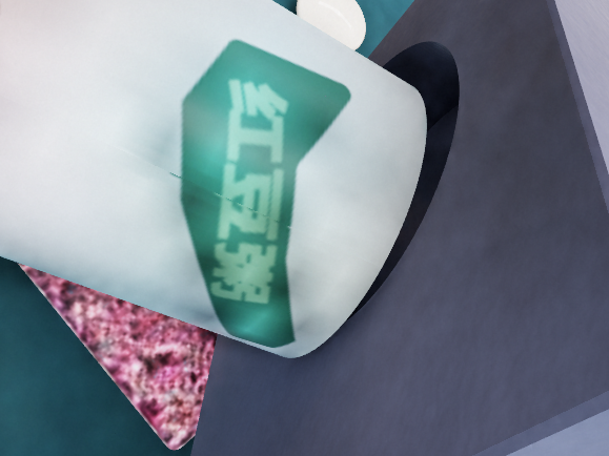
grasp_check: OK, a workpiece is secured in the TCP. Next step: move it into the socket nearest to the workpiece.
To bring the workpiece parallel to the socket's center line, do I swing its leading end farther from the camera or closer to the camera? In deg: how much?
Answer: 1° farther
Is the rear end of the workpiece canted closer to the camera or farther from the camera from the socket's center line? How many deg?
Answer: 1° farther
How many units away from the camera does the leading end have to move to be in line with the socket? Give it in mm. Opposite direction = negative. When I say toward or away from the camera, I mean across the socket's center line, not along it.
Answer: -0.9
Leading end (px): [337, 214]
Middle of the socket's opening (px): [358, 182]
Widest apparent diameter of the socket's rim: 322 px
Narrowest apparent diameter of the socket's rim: 121 px
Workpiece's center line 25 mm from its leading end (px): [233, 165]
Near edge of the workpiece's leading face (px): [393, 245]
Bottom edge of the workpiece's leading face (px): [272, 347]
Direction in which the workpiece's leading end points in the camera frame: [0.81, 0.41, 0.42]
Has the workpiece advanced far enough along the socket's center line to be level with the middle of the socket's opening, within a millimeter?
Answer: Yes
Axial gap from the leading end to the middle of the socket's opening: 0.9 mm
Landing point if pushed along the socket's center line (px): [340, 215]
